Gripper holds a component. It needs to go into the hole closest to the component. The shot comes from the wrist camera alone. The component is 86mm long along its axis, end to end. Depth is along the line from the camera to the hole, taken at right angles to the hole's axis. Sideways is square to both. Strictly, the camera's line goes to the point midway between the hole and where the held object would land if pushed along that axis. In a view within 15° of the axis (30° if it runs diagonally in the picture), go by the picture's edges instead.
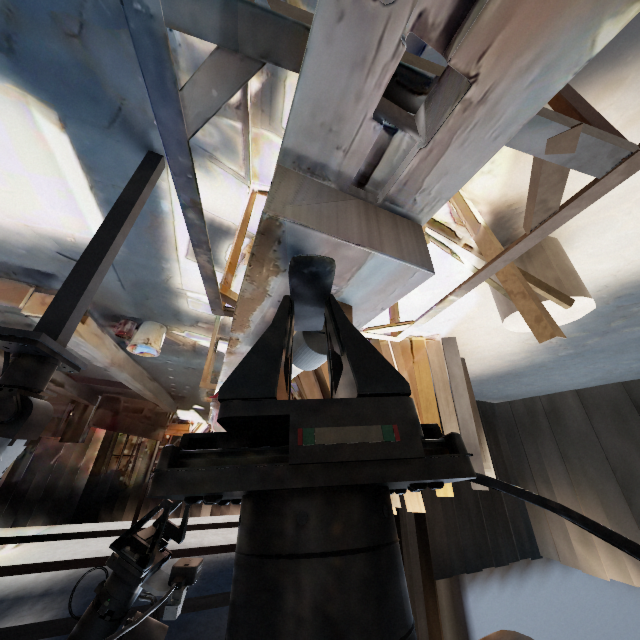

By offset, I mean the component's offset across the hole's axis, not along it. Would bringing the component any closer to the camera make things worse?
Yes
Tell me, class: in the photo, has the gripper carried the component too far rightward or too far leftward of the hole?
It has carried it too far leftward.
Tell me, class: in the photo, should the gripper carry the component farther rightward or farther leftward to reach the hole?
It should carry it farther rightward.
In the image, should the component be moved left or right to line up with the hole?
Right
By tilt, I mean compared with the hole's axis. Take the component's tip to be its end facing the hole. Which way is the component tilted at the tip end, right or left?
Right
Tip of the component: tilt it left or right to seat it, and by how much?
Left by 14°
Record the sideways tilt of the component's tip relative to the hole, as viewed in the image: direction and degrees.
Right, 14°
